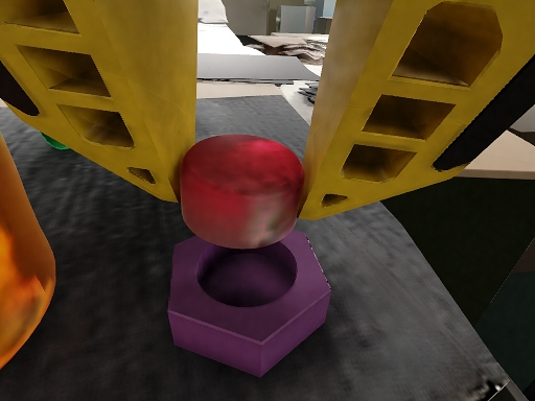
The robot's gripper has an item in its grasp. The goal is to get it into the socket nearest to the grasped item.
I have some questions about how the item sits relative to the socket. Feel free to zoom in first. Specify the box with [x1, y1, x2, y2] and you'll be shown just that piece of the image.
[40, 60, 350, 370]
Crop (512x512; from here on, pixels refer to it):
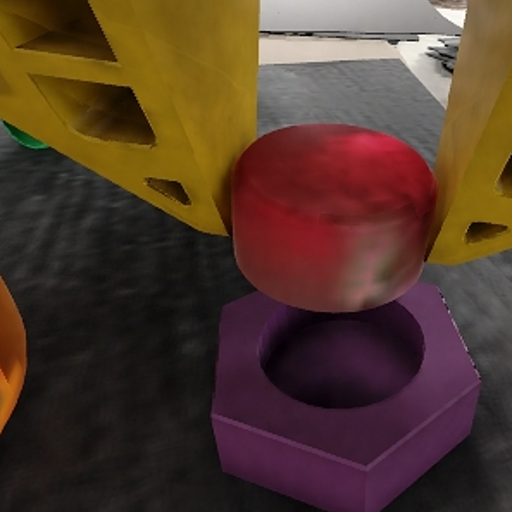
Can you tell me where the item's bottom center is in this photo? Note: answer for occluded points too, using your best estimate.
(331, 249)
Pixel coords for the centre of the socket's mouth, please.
(342, 339)
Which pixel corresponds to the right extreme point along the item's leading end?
(422, 255)
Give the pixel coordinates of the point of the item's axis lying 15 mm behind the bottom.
(338, 174)
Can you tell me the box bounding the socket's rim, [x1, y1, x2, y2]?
[257, 287, 424, 408]
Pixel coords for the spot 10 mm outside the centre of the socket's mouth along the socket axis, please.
(342, 302)
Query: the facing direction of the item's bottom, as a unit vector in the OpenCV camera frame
[-0.13, 0.80, 0.58]
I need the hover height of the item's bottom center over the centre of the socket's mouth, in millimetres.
25 mm
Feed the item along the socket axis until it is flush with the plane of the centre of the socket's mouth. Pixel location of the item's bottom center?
(332, 351)
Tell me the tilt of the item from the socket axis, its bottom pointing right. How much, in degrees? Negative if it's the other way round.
-5
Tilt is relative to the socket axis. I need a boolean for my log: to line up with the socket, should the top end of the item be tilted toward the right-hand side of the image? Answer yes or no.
no
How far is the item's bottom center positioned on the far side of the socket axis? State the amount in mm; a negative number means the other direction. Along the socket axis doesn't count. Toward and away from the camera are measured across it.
-3
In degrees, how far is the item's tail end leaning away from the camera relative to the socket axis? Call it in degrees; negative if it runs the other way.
-3
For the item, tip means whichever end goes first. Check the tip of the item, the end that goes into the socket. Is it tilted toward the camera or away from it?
Away from it
